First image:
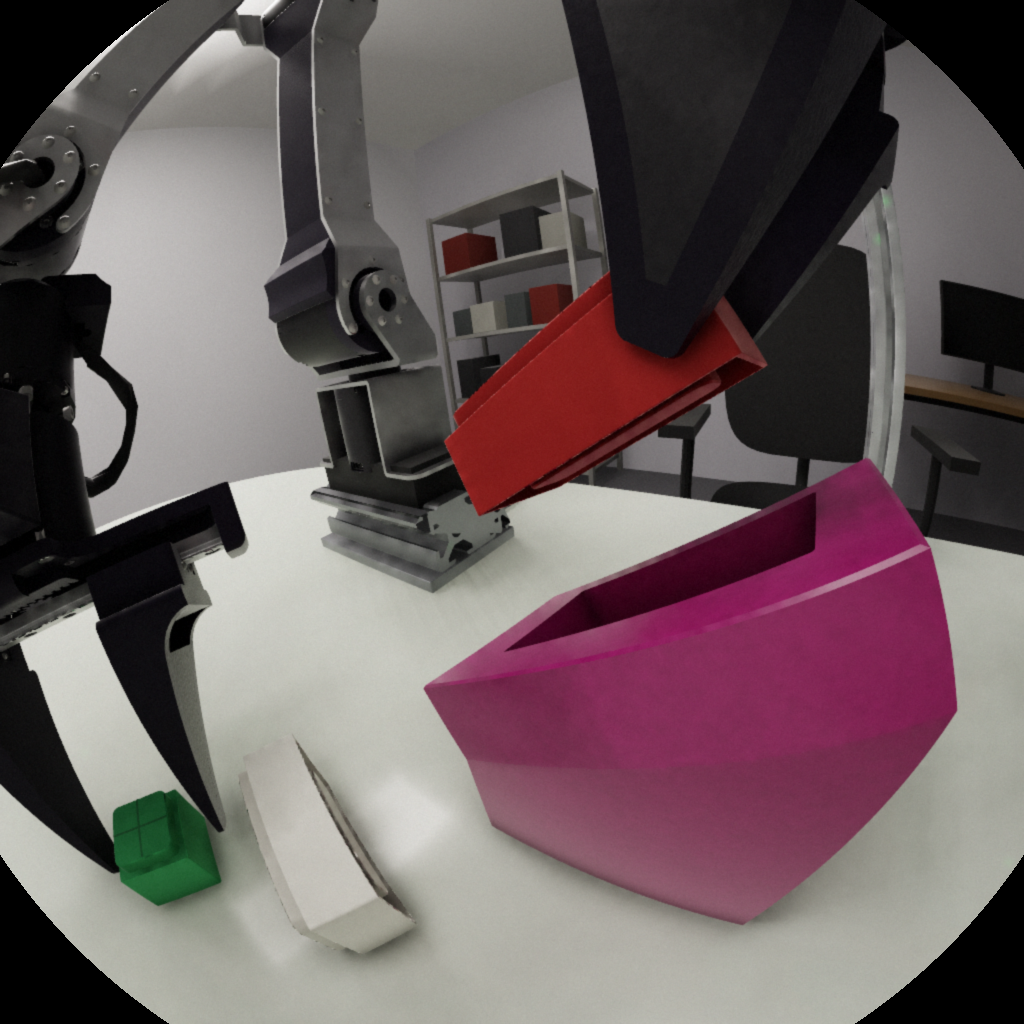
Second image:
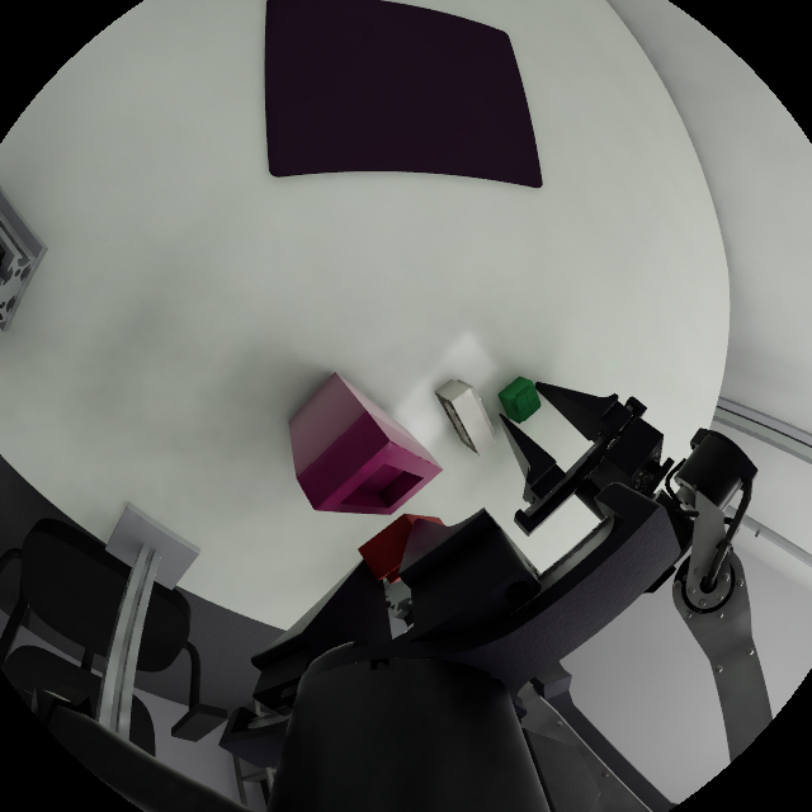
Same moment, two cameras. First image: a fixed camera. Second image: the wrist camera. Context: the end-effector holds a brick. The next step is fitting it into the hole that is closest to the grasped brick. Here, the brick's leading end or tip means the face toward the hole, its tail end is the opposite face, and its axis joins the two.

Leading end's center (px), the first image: (622, 440)
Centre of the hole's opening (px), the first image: (659, 579)
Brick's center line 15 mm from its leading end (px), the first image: (587, 378)
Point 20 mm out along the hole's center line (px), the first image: (613, 489)
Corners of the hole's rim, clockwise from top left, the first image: (502, 652), (582, 591), (815, 491), (814, 550)
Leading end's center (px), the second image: (403, 531)
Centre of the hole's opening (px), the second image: (386, 489)
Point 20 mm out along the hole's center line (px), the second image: (405, 515)
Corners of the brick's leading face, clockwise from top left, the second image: (356, 549), (404, 513), (439, 517), (403, 545)
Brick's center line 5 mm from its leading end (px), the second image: (408, 538)
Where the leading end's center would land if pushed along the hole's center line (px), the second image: (376, 495)
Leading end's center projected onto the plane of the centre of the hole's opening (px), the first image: (685, 561)

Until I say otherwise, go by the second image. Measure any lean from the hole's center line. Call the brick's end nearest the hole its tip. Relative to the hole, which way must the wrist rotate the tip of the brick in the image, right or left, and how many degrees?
Left, 1.7 degrees

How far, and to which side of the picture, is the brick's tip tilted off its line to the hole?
1.7° to the right

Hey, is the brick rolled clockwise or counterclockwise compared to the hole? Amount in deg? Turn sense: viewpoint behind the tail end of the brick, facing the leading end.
1.1 degrees clockwise

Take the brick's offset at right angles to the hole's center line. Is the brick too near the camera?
Yes

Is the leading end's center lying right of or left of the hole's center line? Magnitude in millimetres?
7.1 mm left

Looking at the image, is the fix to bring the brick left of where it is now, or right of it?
The fix is to bring it right.

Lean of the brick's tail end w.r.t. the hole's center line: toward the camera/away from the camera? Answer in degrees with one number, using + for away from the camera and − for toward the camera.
-1.0

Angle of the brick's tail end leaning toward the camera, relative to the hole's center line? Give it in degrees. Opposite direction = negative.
1.0
